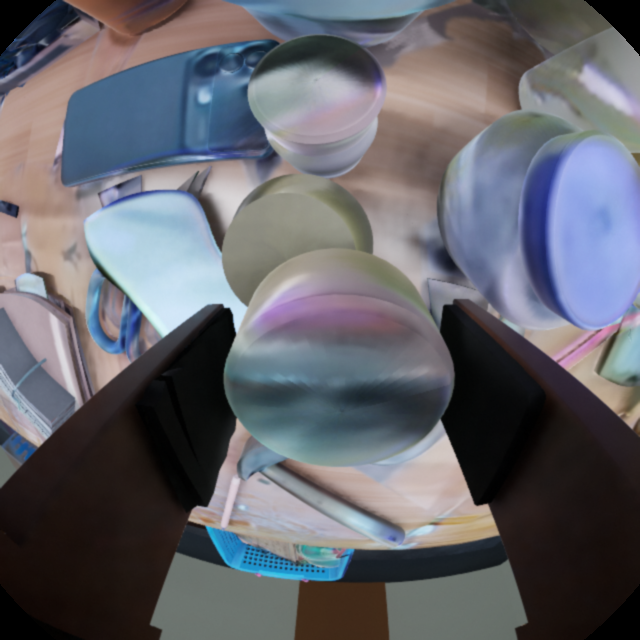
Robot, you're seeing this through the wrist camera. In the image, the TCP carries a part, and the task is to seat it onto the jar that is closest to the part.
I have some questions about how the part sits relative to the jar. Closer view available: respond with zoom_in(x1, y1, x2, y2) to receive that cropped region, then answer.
zoom_in(170, 160, 500, 490)
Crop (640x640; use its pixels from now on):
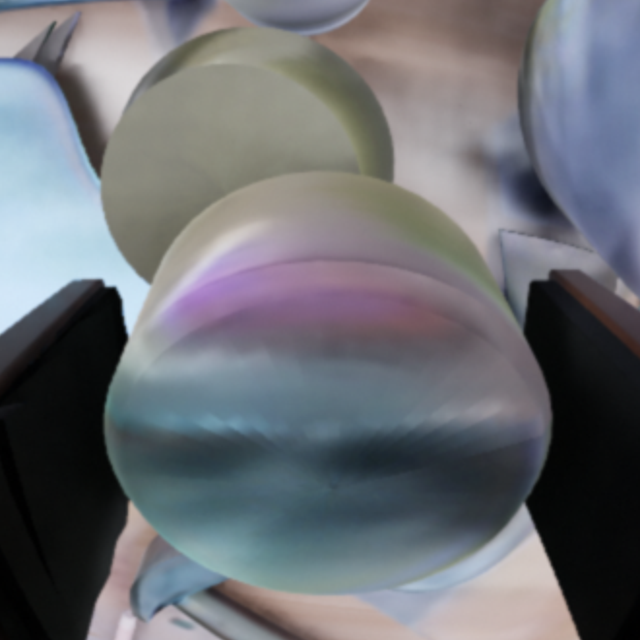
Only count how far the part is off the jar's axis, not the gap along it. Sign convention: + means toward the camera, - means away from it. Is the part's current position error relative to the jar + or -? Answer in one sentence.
The error is -.
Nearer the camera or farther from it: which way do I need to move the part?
Nearer the camera.
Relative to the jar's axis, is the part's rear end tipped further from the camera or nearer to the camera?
further
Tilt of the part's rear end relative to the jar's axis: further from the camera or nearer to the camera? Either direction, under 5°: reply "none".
further
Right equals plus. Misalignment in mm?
18 mm
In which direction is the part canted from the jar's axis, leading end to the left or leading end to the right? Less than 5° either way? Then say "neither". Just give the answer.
neither
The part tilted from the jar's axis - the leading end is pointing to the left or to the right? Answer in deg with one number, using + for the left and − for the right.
2.5
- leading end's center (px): [325, 353]
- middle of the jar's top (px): [227, 193]
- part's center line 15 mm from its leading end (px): [327, 434]
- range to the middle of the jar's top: 8.0 cm
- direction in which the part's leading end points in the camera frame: [0.03, -0.53, 0.85]
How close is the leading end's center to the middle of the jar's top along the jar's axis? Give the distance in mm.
Hard to tell when looking along the axis: roughly 11 to 22 mm. A side view would help.
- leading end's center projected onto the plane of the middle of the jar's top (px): [323, 313]
